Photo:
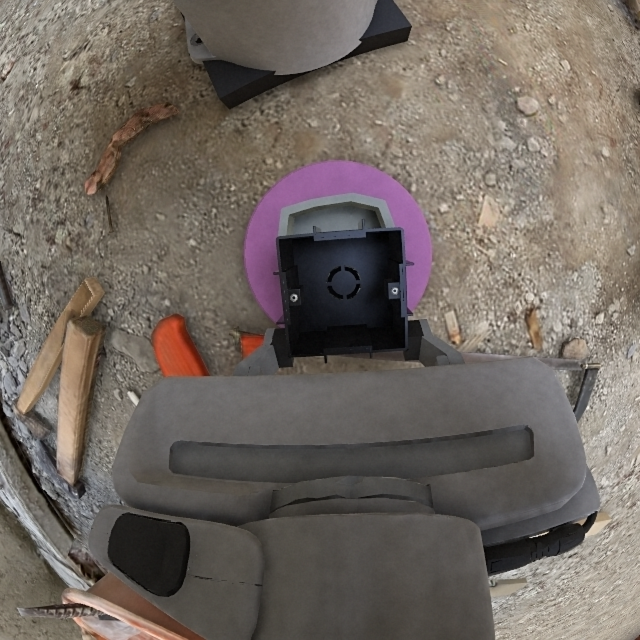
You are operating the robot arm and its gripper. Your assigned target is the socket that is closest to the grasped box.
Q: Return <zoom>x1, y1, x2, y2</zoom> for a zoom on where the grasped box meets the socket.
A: <zoom>190, 120, 490, 420</zoom>
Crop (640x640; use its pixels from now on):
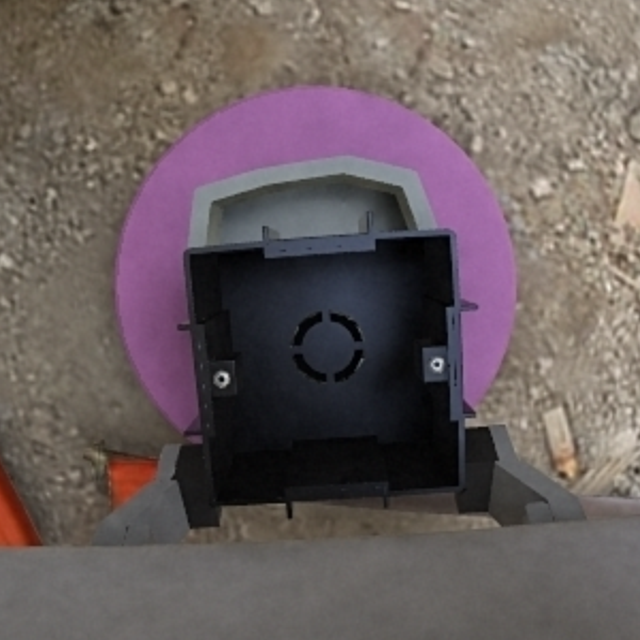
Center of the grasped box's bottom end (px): (328, 347)
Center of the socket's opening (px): (314, 287)
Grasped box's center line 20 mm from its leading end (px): (328, 356)
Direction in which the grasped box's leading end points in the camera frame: [0.07, -0.24, 0.97]
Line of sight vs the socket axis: 3°
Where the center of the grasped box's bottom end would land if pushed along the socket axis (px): (328, 337)
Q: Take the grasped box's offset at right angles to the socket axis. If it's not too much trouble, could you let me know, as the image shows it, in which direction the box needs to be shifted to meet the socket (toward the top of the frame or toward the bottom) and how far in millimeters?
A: Toward the top of the frame, 16.6 mm
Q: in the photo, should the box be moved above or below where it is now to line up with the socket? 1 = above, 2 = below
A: 1
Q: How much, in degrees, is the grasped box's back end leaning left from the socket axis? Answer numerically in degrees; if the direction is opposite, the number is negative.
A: -1
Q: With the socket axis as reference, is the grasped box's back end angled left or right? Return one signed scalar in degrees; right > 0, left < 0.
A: +1
